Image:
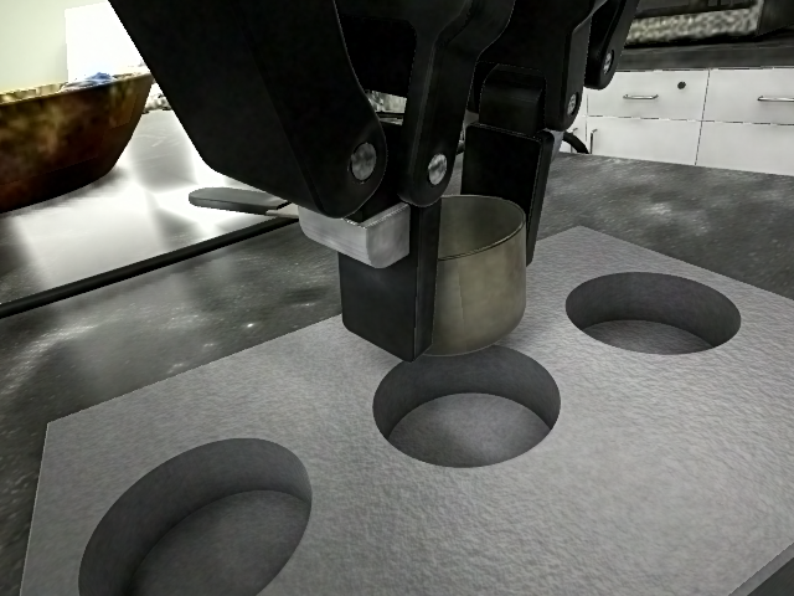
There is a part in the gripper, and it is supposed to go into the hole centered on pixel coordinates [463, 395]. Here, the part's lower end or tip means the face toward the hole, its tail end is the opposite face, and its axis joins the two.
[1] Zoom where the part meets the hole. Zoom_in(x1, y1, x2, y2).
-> zoom_in(250, 130, 640, 520)
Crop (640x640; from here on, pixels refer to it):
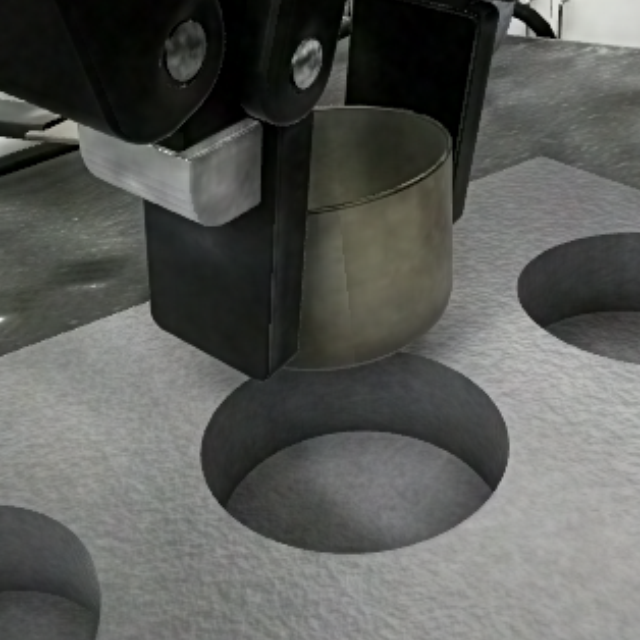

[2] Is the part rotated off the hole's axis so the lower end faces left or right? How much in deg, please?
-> 1° right

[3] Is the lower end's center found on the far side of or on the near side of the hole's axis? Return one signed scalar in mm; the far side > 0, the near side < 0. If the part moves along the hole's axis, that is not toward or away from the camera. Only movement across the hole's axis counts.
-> +26.0

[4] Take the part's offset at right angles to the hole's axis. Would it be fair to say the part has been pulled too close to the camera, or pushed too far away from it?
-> pushed
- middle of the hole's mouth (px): x=350, y=435
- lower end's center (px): x=327, y=310
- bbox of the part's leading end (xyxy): [217, 256, 442, 378]
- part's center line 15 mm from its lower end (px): x=317, y=228
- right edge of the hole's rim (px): x=505, y=423
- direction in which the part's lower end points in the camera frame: [0.15, 0.87, 0.48]
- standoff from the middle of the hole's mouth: 4.2 mm
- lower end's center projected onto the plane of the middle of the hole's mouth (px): x=329, y=332
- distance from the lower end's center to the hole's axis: 26.0 mm
